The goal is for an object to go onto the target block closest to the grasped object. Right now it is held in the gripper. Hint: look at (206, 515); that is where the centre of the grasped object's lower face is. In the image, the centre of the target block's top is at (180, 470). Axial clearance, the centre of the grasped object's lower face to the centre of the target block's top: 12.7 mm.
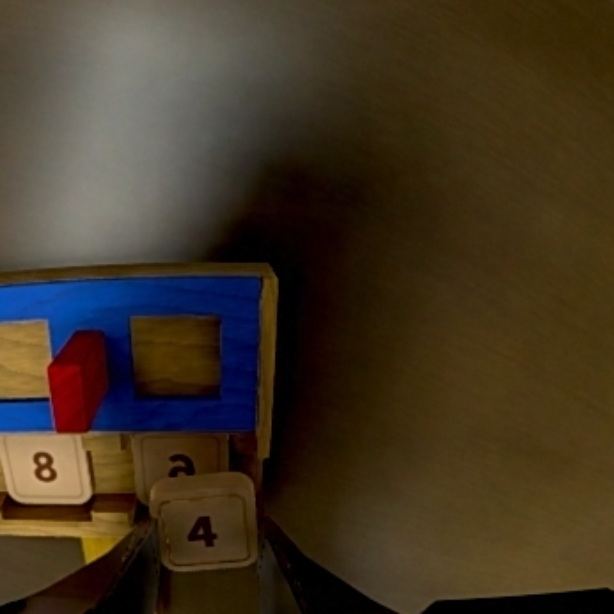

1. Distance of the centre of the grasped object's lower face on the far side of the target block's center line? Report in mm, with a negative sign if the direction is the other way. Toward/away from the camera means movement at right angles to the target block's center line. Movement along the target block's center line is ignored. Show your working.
Leading end at (206, 515), target block at (180, 470)
Gap along the axis ≈ 12.7 mm
Pushed straight on, it lands at (206, 490)
Its miss has a component of 19.0 px farther from the camera
Scale that way ≈ 2.83 px/mm
Offset = 19.0 / 2.83 = 6.7 mm
Answer: 6.7
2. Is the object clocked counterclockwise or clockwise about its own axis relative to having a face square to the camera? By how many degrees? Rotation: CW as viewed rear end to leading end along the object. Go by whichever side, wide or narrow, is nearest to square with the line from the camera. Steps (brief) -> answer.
Across its leading end, its midline runs from (157, 519) to (256, 511)
Square to the camera, that would run from (156, 513) to (256, 517)
So it's rolled about 9° counterclockwise
Answer: 9° counterclockwise
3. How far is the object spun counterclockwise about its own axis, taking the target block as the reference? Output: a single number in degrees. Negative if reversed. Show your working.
Across its leading end, its midline runs from (157, 519) to (256, 511)
Matched to the target block, that would run from (156, 515) to (256, 515)
So it's rolled about 7° counterclockwise
Answer: 7
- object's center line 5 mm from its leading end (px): (205, 526)
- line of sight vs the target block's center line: 32°
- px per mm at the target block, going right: 3.4
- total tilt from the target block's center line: 1°
